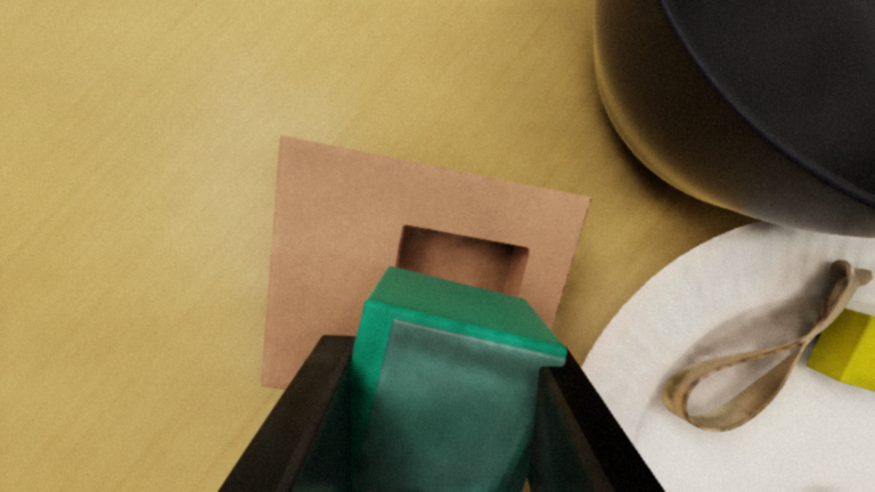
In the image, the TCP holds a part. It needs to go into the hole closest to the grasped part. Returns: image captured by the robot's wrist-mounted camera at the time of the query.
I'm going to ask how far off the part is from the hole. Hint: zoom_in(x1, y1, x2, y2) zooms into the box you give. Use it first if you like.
zoom_in(310, 150, 650, 490)
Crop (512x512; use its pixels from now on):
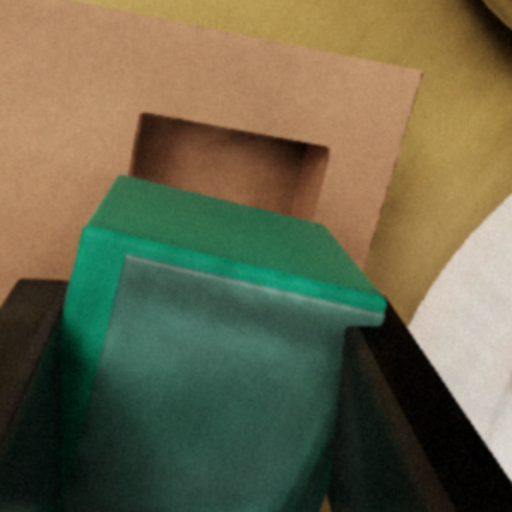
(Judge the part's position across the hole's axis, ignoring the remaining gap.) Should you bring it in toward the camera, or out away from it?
In toward the camera
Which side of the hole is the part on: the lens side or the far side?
the far side
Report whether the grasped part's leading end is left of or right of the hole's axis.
left
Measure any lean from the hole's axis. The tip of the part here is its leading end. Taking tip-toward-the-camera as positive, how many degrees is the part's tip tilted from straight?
-4 degrees
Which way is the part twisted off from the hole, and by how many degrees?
Clockwise, 3°
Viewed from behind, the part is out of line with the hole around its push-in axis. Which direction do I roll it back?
Counterclockwise
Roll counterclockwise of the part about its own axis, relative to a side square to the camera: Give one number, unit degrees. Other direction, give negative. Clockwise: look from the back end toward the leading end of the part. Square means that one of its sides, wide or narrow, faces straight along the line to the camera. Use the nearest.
-16
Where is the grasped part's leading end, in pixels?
(195, 300)
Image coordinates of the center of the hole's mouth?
(216, 223)
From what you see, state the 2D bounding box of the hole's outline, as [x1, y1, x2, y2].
[107, 111, 333, 324]
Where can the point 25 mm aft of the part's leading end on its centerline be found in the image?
(197, 411)
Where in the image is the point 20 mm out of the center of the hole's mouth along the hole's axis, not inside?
(225, 274)
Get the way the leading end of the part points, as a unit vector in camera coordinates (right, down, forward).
[0.00, -0.16, 0.99]
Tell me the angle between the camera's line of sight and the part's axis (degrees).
27°
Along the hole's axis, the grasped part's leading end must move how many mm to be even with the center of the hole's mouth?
18.2 mm
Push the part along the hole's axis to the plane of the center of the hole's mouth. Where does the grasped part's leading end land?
(192, 250)
